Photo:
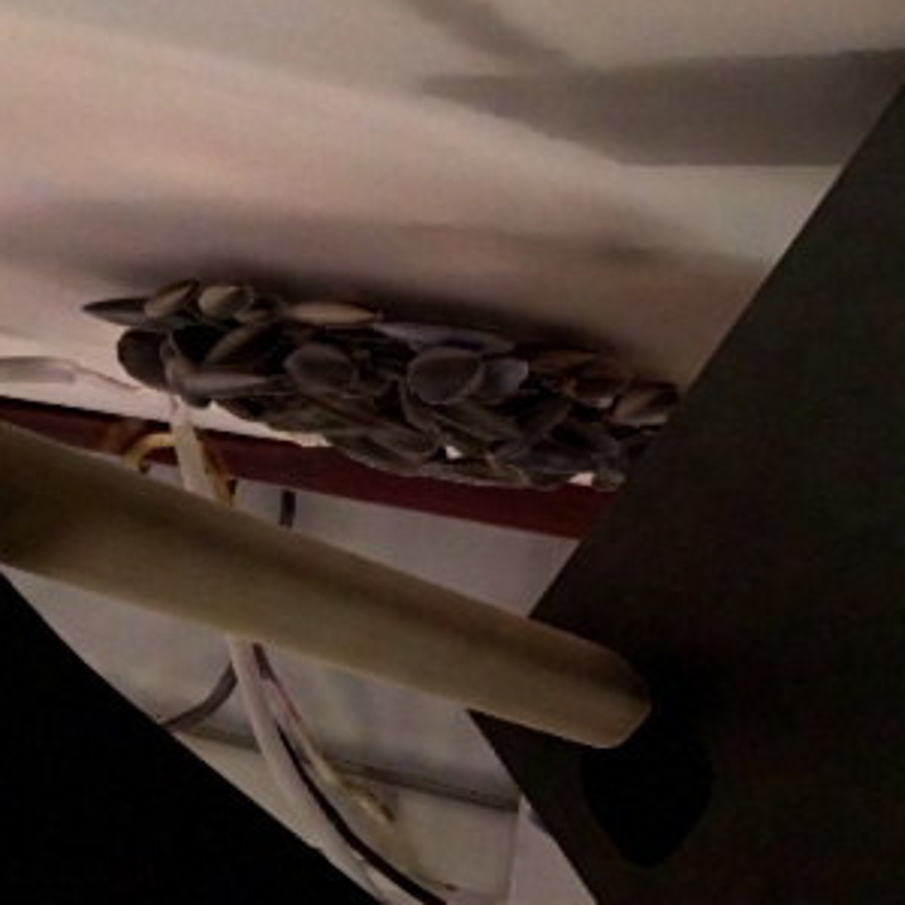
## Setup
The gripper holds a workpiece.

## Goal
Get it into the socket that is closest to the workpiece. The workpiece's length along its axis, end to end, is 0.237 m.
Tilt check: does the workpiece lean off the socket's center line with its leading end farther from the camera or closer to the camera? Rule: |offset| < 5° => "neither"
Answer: farther
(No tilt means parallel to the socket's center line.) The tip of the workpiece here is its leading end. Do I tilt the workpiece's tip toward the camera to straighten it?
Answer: Yes.
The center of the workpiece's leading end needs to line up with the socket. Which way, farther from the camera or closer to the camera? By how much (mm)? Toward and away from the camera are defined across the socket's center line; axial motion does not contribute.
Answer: 2.3 mm closer
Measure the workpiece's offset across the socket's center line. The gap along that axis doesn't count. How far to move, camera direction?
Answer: 2.3 mm toward the camera.
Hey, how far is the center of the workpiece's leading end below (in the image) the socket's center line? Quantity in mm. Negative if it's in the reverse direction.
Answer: -5.2
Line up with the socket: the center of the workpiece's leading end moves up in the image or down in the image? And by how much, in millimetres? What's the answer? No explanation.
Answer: 5.2 mm down
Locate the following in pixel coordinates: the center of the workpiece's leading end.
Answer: (611, 700)
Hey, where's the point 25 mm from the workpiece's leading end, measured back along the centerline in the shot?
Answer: (485, 657)
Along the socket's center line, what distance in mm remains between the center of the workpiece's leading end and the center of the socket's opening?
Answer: 2.2 mm
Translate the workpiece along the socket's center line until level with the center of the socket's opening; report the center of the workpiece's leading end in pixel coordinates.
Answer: (630, 705)
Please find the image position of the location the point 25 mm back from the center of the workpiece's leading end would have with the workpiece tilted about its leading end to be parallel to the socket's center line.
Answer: (383, 646)
